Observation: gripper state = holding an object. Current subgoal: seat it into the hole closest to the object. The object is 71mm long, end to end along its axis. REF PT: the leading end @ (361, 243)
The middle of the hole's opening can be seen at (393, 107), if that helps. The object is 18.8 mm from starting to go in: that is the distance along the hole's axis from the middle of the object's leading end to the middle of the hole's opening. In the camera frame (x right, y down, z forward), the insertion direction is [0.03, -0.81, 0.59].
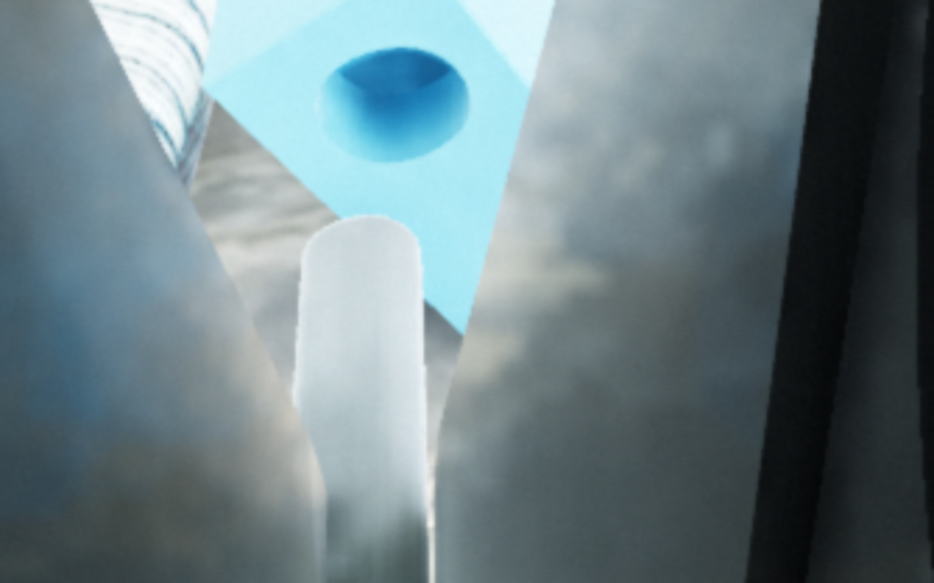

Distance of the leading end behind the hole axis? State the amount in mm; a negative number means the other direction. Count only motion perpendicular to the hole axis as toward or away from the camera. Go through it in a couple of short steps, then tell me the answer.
Leading end at (361, 243), hole at (393, 107)
Gap along the axis ≈ 18.8 mm
Pushed straight in, it lands at (370, 111)
Its miss has a component of 5.3 px away from the viewer
Scale that way ≈ 7.57 px/mm
Offset = 5.3 / 7.57 = 0.7 mm
Answer: 0.7

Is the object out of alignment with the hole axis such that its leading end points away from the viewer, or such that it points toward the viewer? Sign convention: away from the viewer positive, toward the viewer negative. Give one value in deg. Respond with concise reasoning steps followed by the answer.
If it were straight, the object would be seen about 46° from end-on
It's seen about 49° from end-on
Its rear end leans 49 - 46 = 3° away from the viewer, so its leading end points toward the viewer
Answer: -3

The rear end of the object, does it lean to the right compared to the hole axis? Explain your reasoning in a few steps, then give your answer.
Leading end at (361, 243)
30 mm back along its center line: (357, 522)
If it were straight, that would be at (344, 513)
The difference has a component of 12.8 px to the right
At about 12.26 px/mm, that's 12.8 / 12.26 = 1.0 mm
Its rear end leans asin(1.0 / 30) = 2° that way, so its leading end points to the left
Answer: yes
